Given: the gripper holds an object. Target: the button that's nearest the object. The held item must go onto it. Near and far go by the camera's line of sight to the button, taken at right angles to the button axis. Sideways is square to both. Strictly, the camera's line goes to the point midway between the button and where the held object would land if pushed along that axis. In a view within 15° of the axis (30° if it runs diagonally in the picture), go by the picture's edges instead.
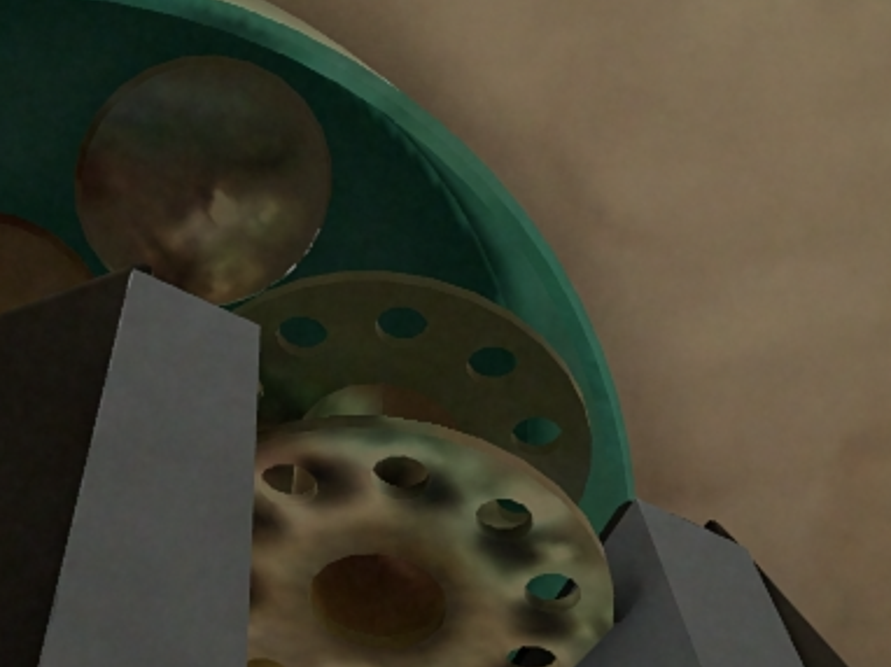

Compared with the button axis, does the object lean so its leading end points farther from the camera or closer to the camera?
closer

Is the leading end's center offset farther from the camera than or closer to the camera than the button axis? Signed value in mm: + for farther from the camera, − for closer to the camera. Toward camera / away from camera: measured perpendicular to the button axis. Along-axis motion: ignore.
5.6

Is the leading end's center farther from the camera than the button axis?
yes

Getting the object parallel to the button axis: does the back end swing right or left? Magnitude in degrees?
right, 21 deg

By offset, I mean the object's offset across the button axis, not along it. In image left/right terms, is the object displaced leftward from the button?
No

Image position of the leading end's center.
(381, 437)

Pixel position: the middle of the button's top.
(206, 189)

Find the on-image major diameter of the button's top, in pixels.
259 px

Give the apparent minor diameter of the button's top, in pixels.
249 px

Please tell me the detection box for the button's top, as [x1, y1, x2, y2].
[75, 58, 334, 312]

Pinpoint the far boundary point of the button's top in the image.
(262, 298)

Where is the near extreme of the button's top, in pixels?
(146, 72)

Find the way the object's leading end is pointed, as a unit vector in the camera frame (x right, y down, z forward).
[0.11, -0.60, 0.79]

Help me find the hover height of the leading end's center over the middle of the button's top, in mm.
33.5 mm

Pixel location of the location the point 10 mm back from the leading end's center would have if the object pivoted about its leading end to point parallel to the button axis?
(432, 530)

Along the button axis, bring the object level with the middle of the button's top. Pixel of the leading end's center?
(273, 242)
